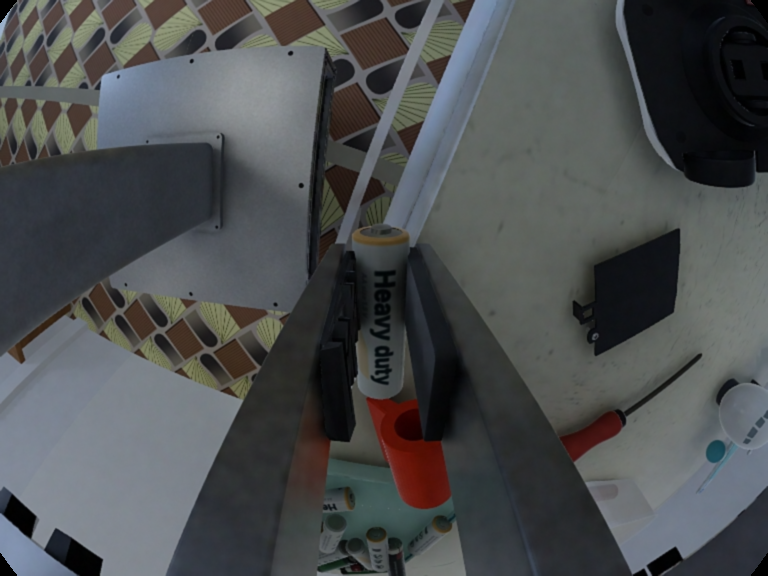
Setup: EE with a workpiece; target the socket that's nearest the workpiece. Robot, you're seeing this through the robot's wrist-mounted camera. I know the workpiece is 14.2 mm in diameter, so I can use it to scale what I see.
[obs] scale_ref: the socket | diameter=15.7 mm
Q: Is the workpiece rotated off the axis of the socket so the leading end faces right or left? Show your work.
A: Leading end at (380, 385)
50 mm back along its center line: (381, 227)
If it were straight, that would be at (344, 230)
The difference has a component of 36.9 px right
At about 4.1 px/mm, that's 36.9 / 4.1 = 9.0 mm
Its tail end leans asin(9.0 / 50) = 10° that way, so its leading end points left
Answer: left
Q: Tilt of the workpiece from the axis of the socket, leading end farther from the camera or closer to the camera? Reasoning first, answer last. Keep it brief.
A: If it were straight, the workpiece would be seen about 49° from end-on
It's seen about 48° from end-on
Its tail end leans 49 - 48 = 1° closer to the camera, so its leading end points farther from the camera
Answer: farther
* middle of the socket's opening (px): (415, 424)
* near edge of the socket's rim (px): (419, 440)
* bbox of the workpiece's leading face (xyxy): [357, 371, 402, 401]
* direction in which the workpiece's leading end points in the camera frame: [-0.01, 0.91, 0.42]
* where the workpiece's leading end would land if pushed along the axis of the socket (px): (391, 430)
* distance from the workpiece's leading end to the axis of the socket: 8.9 mm
